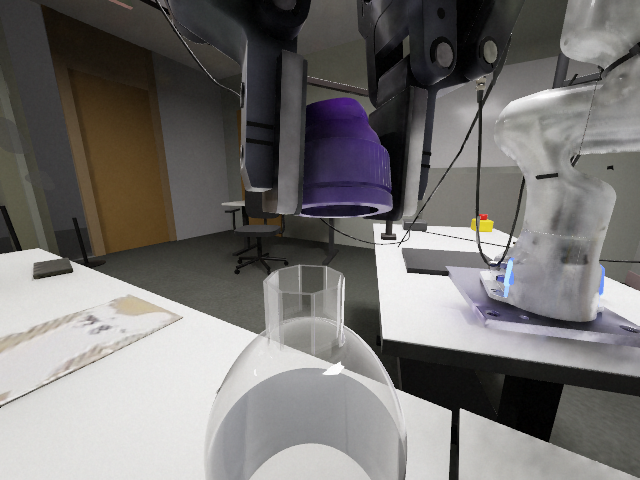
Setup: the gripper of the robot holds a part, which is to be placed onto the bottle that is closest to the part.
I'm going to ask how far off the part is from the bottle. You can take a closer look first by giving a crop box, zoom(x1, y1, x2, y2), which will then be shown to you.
zoom(150, 30, 480, 360)
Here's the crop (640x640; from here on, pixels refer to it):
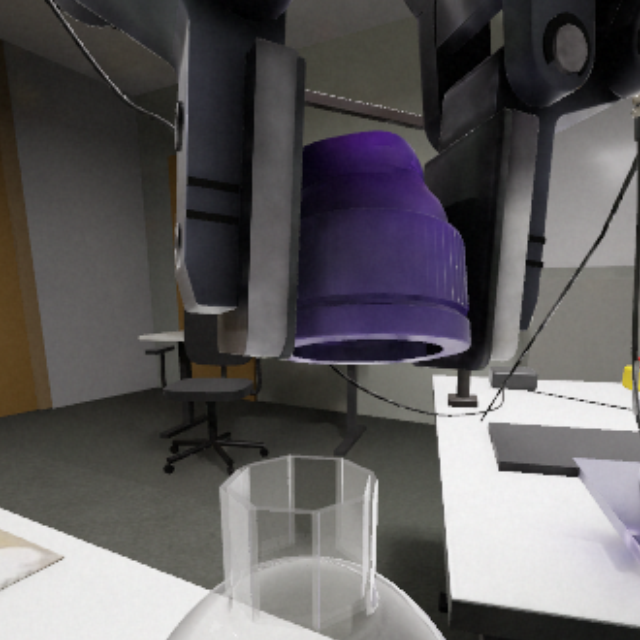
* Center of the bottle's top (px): [300, 479]
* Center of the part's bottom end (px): [364, 353]
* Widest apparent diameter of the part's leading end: 207 px
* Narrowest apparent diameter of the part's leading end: 30 px
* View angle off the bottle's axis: 68°
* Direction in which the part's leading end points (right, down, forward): [0.01, 1.00, -0.03]
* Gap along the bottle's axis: 21.6 mm
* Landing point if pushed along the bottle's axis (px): [362, 480]
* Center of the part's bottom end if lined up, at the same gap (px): [298, 352]
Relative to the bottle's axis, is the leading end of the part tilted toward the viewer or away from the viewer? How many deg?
Toward, 15°
